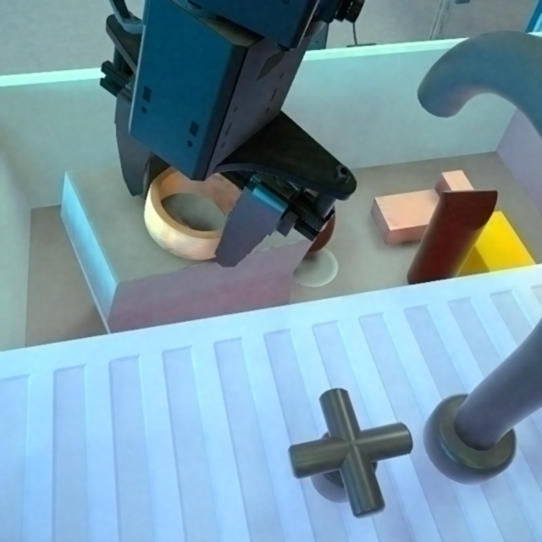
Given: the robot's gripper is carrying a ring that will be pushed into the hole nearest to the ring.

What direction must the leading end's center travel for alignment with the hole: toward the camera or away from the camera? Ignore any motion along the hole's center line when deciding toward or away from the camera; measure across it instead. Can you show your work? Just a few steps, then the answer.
Leading end at [191, 221], hole at [215, 203]
Gap along the axis ≈ 1.6 mm
Pushed straight in, it lands at [190, 224]
Its miss has a component of 28.9 px toward the camera
Scale that way ≈ 1.61 px/mm
Offset = 28.9 / 1.61 = 18.0 mm
Answer: away
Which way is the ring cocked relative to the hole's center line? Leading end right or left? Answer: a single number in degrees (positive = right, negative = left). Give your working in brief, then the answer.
Leading end at [191, 221]
10 mm back along its center line: [196, 207]
If it were straight, that would be at [197, 206]
The difference has a component of 0.5 px left
At about 2.44 px/mm, that's 0.5 / 2.44 = 0.2 mm
Its back end leans asin(0.2 / 10) = 1° that way, so its leading end points right
Answer: +1
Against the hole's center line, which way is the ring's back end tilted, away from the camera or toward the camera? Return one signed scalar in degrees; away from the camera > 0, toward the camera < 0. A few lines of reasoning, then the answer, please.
If it were straight, the ring would be seen about 43° from end-on
It's seen about 41° from end-on
Its back end leans 43 - 41 = 2° toward the camera, so its leading end points away from the camera
Answer: -2
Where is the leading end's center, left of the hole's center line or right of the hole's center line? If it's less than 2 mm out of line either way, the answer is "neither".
left
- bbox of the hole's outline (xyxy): [170, 170, 258, 239]
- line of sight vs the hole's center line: 46°
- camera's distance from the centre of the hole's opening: 24.7 cm
